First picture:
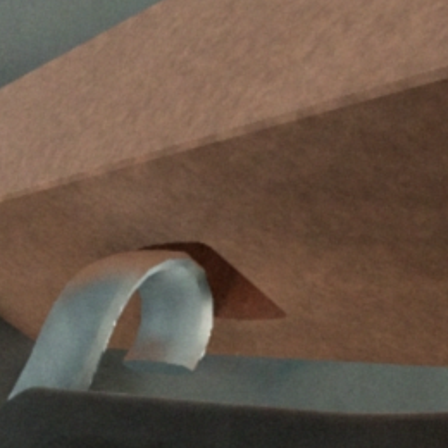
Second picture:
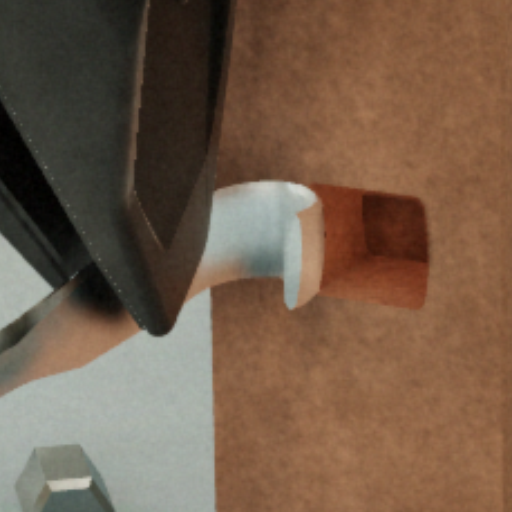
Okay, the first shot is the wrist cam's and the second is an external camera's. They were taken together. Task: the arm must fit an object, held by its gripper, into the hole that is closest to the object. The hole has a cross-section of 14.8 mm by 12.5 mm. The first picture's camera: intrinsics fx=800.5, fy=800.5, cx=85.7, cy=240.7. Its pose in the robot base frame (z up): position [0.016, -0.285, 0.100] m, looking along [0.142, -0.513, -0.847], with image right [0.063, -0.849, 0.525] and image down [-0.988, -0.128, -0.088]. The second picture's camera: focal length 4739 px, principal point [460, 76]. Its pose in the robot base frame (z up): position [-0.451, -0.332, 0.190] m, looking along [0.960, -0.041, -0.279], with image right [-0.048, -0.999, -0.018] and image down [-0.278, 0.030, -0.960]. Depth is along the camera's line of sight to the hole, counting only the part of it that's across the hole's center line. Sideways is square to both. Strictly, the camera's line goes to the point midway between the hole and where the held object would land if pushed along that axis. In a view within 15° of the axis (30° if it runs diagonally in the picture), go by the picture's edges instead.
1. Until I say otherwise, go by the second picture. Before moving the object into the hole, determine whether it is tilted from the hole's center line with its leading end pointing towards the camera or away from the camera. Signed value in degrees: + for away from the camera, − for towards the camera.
+1

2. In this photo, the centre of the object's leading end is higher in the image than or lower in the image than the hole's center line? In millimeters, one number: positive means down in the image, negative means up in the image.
-5.5

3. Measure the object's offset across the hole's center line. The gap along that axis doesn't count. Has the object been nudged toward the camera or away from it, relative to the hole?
Away from it

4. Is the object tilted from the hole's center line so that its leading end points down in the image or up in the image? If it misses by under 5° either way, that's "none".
none
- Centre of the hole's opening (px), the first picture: [208, 283]
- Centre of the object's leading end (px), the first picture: [164, 260]
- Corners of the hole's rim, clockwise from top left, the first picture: [128, 248], [201, 238], [294, 320], [214, 319]
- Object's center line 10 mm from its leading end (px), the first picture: [123, 344]
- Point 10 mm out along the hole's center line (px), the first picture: [170, 363]
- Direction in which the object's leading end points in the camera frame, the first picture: [0.44, -0.81, 0.39]
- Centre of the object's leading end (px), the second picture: [295, 229]
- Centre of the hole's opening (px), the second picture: [365, 246]
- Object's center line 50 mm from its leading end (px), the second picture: [59, 364]
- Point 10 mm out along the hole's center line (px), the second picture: [322, 274]
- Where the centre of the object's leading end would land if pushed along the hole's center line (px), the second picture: [304, 223]
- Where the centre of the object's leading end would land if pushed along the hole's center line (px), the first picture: [173, 243]

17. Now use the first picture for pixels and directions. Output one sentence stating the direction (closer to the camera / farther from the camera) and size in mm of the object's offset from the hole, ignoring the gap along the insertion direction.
The object is 5.2 mm closer to the camera.
